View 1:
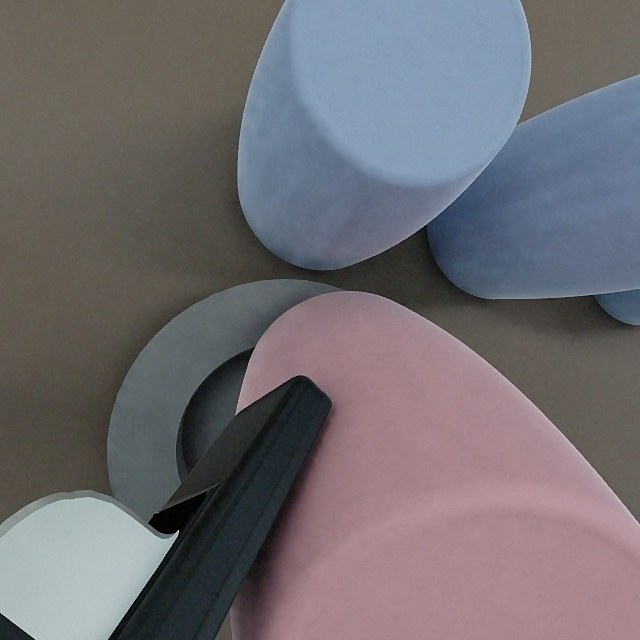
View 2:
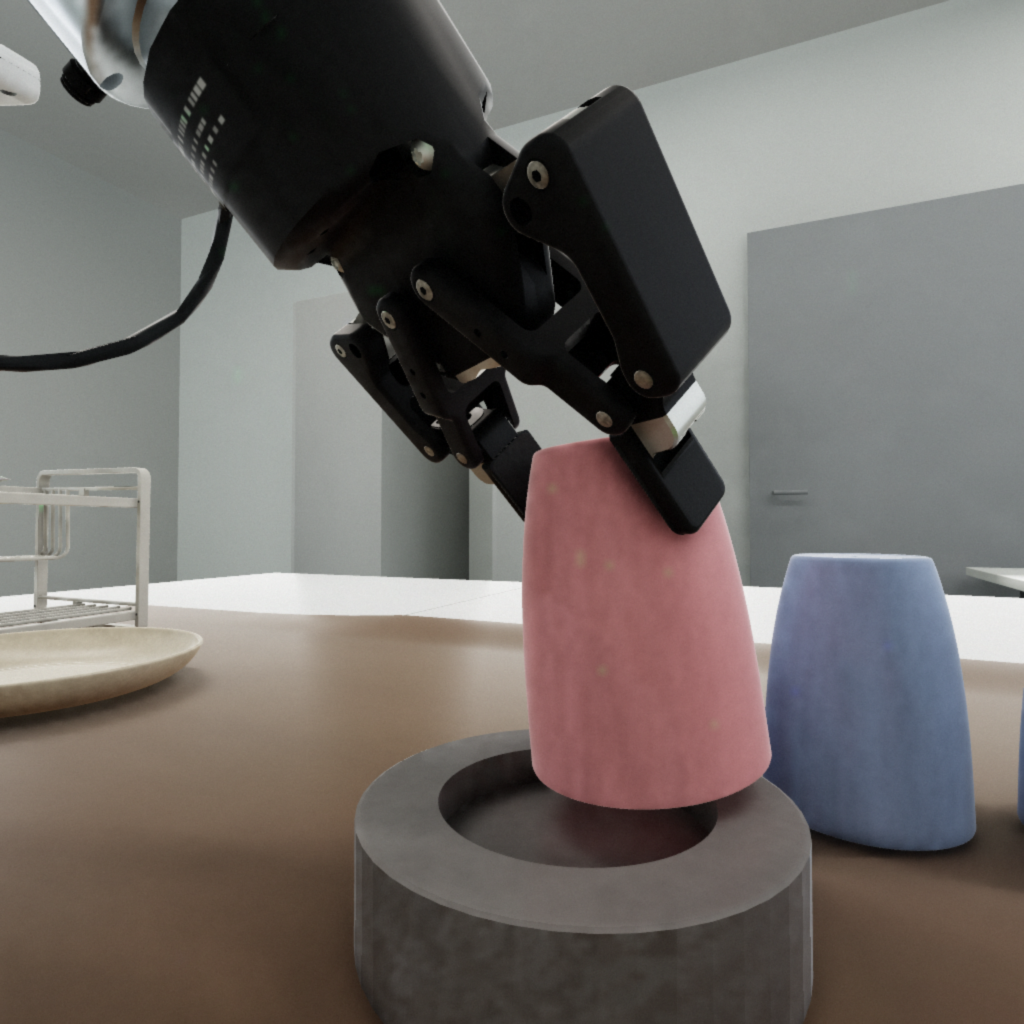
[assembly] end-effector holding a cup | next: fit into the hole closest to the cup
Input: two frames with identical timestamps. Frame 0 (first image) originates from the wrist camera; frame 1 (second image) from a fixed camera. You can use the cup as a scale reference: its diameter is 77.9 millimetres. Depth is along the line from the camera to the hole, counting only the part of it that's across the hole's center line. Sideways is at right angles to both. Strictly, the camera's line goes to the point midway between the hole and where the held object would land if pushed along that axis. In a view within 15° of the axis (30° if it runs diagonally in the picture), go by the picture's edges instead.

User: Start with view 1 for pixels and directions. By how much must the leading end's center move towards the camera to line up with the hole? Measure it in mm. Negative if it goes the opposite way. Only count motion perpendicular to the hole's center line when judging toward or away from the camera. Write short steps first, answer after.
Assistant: View 1: leading end at [346, 392], hole at [287, 446]
View 2: leading end at [647, 752], hole at [575, 794]
Let g be the gap along the axis, d the offset away from view 1's camera, and s the offset to the right in view 1
s ≈ 30.0 mm
In view 1 it looks -13.0 mm out along the axis: 0.4 g + 0.89 d - 0.21 s = -13.0
In view 2 it looks 14.0 mm out along the axis: 0.92 g - 0.36 d + 0.14 s = 14.0
Solving: g = 6.6 mm, d = -10.5 mm
Answer: -10.5
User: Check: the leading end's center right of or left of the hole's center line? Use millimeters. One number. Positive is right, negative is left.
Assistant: 30.0
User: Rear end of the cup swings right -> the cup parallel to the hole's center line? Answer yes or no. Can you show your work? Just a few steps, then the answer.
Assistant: Leading end at [346, 392]
50 mm back along its center line: [375, 458]
If it were straight, that would be at [396, 445]
The difference has a component of 24.6 px left
At about 3.91 px/mm, that's 24.6 / 3.91 = 6.3 mm
Its rear end leans asin(6.3 / 50) = 7° that way, so its leading end points right
Answer: Yes
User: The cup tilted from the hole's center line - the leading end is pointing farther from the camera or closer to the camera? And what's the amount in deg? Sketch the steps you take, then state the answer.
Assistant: Leading end at [346, 392]
50 mm back along its center line: [375, 458]
If it were straight, that would be at [396, 445]
The difference has a component of 1.9 px farther from the camera
At about 3.65 px/mm, that's 1.9 / 3.65 = 0.5 mm
Its rear end leans asin(0.5 / 50) = 1° that way, so its leading end points closer to the camera
Answer: Closer, 1 degree
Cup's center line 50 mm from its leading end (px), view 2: [630, 605]
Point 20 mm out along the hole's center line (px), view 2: [574, 729]
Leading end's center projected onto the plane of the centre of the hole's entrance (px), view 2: [647, 772]
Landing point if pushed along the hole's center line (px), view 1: [342, 387]
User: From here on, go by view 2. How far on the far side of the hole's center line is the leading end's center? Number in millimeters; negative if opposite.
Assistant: 21.8
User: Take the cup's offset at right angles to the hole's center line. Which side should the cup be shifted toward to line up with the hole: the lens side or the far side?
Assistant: the lens side
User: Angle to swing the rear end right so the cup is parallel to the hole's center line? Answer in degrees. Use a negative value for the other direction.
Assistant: 6
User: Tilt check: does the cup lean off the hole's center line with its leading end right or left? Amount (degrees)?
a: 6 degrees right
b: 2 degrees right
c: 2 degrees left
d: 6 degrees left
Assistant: a
